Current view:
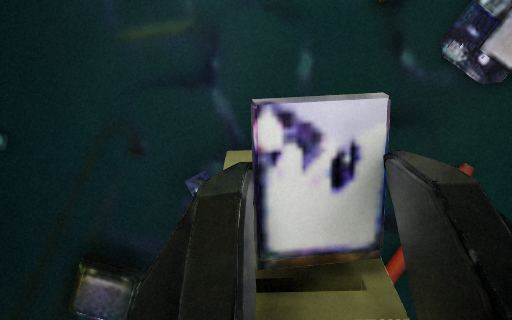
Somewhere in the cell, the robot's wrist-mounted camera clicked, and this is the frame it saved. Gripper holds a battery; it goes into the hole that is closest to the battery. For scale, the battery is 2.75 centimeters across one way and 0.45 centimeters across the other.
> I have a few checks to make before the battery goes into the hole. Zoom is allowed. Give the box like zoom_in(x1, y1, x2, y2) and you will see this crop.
zoom_in(120, 30, 410, 320)
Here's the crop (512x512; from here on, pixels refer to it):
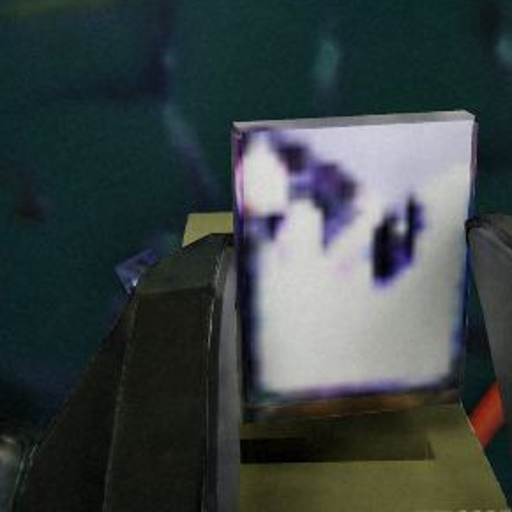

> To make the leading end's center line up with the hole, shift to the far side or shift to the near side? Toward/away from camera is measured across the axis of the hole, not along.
Far side

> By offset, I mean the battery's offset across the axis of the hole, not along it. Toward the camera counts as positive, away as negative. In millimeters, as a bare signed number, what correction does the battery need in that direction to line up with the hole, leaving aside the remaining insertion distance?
-0.7

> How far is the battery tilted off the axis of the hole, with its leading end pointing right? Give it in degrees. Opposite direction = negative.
0

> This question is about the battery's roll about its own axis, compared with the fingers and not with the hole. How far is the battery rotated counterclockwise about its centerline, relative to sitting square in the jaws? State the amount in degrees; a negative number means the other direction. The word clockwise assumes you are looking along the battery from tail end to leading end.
+9

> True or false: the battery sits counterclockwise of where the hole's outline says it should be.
True.

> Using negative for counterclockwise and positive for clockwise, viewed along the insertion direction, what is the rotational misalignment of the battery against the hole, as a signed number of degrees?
-9°

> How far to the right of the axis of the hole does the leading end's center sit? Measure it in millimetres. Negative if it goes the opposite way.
+4.0
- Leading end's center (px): (350, 407)
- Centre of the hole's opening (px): (317, 449)
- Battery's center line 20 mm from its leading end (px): (352, 255)
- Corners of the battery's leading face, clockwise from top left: (238, 408), (449, 389), (462, 405), (244, 426)
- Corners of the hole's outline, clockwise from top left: (205, 439), (427, 434), (436, 459), (203, 464)

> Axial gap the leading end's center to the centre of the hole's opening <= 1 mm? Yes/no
No
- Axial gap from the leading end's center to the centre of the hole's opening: 6.5 mm
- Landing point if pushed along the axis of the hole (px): (349, 453)
